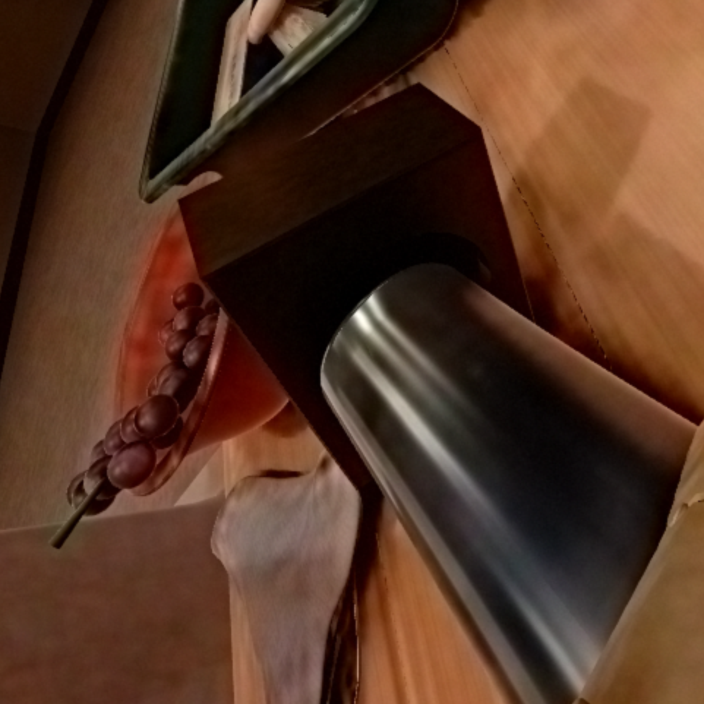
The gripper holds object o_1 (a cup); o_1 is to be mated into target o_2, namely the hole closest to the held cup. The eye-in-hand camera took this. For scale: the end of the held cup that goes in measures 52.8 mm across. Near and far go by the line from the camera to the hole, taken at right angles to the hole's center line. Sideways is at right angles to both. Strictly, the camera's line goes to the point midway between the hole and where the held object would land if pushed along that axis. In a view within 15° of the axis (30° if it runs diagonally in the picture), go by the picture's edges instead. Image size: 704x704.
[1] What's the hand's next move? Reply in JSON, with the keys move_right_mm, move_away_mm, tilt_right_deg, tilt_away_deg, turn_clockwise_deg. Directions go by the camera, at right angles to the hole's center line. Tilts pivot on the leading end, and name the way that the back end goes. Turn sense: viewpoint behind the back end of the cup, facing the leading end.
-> {"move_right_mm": 8.1, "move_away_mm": 6.4, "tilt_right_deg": -9, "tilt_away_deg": -13, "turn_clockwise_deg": 0}
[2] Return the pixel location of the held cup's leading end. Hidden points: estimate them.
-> (392, 330)
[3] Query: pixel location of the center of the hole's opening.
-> (414, 310)
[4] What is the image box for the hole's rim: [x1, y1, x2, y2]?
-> [326, 233, 490, 384]
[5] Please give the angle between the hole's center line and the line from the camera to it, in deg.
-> 47 deg
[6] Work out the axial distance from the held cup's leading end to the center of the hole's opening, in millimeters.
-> 7 mm
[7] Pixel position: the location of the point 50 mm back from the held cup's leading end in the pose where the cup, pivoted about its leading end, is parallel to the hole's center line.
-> (483, 472)
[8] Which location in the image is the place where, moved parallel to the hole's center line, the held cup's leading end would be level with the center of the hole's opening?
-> (383, 315)
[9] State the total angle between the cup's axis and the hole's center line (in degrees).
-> 15 deg
